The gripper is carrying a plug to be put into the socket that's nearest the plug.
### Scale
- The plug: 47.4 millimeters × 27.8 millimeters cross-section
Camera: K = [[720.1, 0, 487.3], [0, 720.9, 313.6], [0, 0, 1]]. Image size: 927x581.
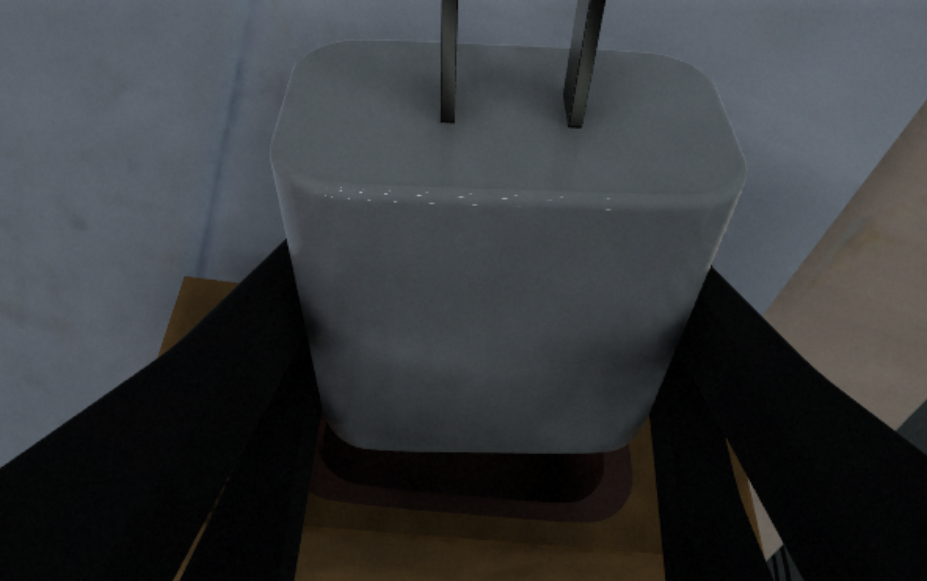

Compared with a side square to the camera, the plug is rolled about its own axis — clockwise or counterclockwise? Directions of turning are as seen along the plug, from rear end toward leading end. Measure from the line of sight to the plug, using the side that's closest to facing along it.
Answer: Counterclockwise
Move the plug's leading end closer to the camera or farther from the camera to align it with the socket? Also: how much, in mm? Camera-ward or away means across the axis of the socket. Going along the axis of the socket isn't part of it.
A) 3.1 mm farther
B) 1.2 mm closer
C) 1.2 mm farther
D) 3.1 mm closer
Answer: A
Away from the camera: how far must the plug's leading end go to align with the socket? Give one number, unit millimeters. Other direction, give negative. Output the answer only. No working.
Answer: 3.1
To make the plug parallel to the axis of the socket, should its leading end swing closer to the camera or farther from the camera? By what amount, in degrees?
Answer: Farther, 2°
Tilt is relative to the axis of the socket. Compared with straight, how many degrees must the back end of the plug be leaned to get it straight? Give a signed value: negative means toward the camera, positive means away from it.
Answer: -2°
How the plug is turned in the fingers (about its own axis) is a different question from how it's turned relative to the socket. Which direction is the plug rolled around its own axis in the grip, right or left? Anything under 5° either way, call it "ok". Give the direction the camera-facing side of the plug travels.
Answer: ok
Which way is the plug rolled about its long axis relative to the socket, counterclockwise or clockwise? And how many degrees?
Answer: Counterclockwise, 1°
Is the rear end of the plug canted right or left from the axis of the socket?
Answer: Left
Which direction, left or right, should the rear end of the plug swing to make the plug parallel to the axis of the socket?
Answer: Right
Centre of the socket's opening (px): (466, 413)
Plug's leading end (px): (484, 380)
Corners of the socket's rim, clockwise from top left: (335, 325), (594, 358), (607, 508), (309, 481)
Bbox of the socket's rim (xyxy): [309, 325, 607, 508]
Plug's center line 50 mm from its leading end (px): (511, 96)
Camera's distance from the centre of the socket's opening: 12.9 cm
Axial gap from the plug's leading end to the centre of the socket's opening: 17.3 mm
